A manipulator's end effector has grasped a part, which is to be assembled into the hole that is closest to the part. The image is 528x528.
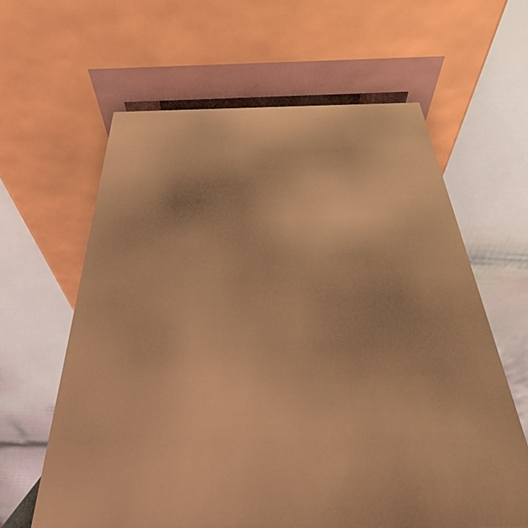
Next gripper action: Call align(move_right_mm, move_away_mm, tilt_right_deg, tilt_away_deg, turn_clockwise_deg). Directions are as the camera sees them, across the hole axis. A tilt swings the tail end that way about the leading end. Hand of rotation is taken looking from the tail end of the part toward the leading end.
align(0.1, 4.3, 1, -1, 0)
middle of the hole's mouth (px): (265, 230)
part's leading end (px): (266, 243)
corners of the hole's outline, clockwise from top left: (123, 102), (408, 91), (353, 309), (178, 316)
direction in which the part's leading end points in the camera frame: [-0.02, -0.77, 0.63]
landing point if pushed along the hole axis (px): (264, 219)
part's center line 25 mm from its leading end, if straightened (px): (272, 351)
